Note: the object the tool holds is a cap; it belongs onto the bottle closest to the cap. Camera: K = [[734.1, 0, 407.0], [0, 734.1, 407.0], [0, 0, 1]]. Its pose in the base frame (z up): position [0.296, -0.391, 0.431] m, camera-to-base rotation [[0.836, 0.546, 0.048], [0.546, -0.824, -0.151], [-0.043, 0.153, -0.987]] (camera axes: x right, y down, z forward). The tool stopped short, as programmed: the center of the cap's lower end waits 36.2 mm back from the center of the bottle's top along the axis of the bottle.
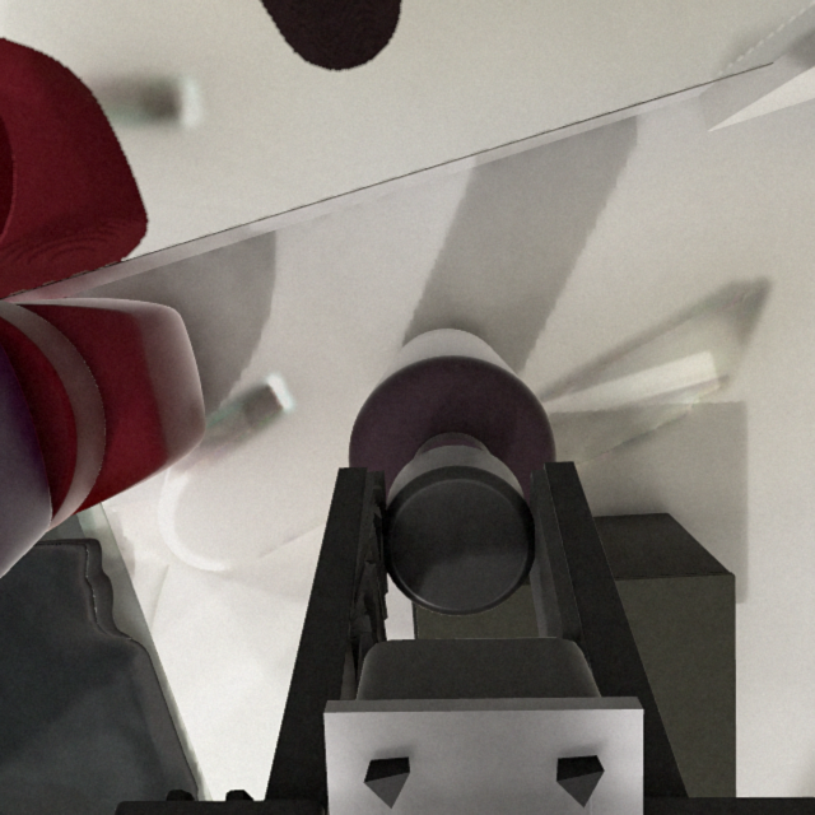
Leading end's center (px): (455, 512)
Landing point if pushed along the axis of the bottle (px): (452, 476)
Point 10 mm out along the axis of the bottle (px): (454, 492)
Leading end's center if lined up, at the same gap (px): (456, 520)

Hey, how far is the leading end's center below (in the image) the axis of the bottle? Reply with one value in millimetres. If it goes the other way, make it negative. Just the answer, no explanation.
-2

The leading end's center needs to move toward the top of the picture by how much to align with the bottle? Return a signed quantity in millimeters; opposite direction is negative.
-2

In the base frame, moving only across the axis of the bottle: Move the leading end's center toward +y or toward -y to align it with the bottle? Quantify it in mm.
2 mm -y
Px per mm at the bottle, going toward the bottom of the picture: 3.3

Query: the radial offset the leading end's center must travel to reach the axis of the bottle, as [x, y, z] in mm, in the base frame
[1.3, -1.5, 0.0]
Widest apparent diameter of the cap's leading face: 139 px
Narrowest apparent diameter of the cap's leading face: 133 px
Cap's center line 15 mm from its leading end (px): (457, 532)
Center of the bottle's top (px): (453, 482)
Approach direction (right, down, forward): [0.04, -0.15, 0.99]

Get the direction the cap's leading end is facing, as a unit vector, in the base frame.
[-0.01, 0.00, -1.00]

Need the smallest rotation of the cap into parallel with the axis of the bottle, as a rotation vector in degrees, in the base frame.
[0, 0, 0]

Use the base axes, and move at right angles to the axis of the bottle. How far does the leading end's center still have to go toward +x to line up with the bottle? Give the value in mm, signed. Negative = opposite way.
1
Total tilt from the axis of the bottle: 0.5°
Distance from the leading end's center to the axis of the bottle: 2 mm
